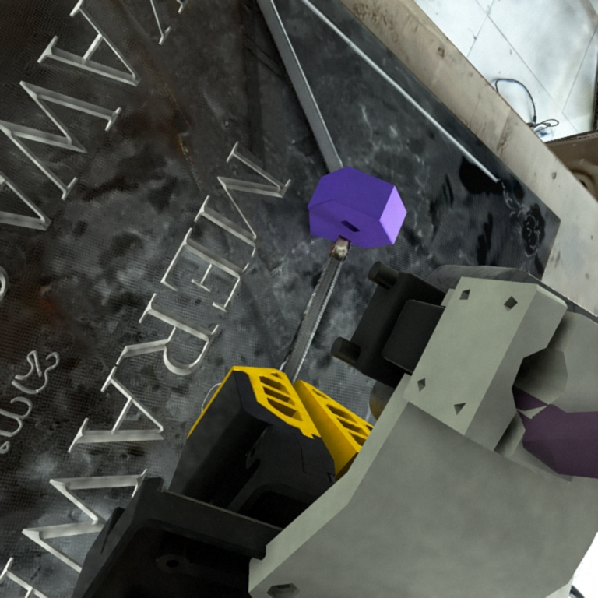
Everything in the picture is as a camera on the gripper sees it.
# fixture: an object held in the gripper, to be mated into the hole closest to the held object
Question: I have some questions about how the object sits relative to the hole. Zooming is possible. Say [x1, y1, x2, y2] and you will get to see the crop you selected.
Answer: [290, 190, 390, 290]
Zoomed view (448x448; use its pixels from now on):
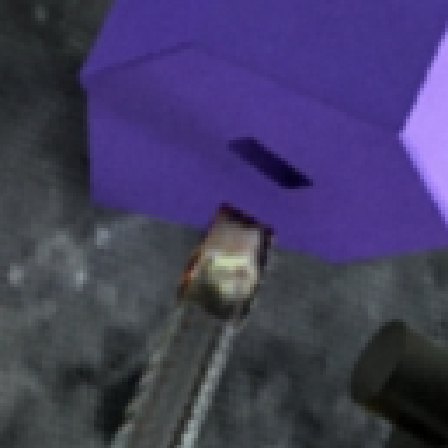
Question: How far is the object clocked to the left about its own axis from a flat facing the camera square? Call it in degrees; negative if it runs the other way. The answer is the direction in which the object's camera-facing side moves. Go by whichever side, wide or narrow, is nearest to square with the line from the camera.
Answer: -19.0
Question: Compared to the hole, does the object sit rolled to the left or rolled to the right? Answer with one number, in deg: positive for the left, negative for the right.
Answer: 10.1
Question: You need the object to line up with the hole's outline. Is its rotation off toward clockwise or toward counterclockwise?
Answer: It's off toward counterclockwise.
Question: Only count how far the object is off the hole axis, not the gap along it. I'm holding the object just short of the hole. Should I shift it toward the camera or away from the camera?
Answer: I should shift it toward the camera.
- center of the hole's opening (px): (268, 163)
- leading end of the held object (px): (249, 216)
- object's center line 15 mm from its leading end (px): (192, 351)
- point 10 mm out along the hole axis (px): (229, 252)
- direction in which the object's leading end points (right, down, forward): [0.39, -0.90, 0.21]
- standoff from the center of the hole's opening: 5 mm
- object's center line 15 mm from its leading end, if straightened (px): (190, 350)
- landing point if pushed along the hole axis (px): (267, 176)
